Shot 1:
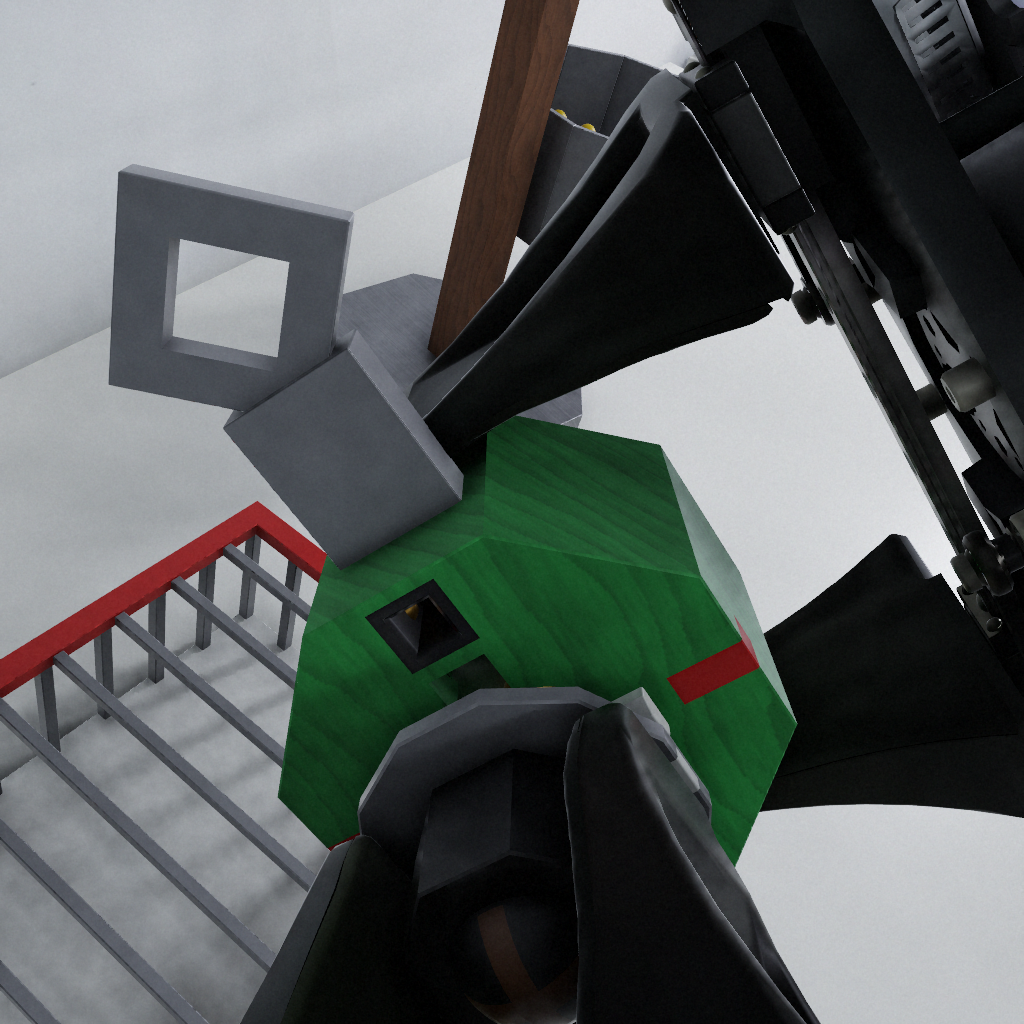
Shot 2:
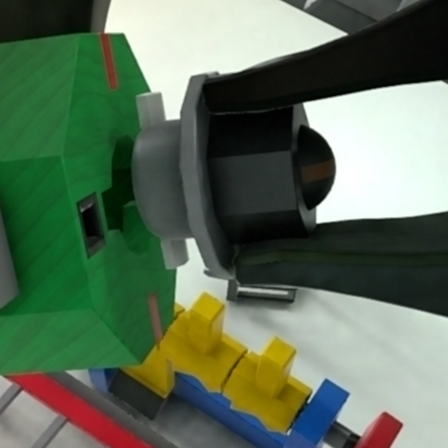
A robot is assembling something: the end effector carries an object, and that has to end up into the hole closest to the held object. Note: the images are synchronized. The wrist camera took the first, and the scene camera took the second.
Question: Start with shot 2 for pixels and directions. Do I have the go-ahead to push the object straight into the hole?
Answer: Not yet. Swing the object's back end 4° further from the camera, pivoting on its leading end. Move the object 2 mm toward the bottom of the picture and 5 mm further from the camera. Then push it straight in.

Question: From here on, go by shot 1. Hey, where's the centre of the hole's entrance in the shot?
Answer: (532, 761)

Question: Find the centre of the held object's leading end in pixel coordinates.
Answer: (535, 760)

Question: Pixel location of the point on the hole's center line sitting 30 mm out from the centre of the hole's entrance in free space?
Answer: (539, 944)

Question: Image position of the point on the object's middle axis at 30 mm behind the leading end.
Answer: (534, 943)

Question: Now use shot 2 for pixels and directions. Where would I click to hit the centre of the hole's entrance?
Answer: (132, 195)

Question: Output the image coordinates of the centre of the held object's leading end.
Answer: (151, 182)

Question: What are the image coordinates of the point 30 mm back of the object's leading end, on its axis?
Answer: (295, 168)

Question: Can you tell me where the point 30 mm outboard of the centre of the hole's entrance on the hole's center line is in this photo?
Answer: (272, 181)

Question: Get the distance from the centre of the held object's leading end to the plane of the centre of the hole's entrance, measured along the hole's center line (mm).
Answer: 6 mm

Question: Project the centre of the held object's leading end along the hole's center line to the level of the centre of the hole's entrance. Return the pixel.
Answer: (124, 185)

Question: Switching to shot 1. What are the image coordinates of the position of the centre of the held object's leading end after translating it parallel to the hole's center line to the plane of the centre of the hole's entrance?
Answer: (534, 730)

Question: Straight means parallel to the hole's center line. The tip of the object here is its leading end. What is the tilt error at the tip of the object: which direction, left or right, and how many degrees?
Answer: Right, 2°

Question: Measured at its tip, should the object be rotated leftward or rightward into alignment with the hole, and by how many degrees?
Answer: Leftward, 2°

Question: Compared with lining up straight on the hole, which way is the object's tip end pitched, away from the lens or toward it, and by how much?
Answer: Away from the lens, 3°

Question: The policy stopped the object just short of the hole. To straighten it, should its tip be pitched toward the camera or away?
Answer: Its tip should be pitched toward the camera.
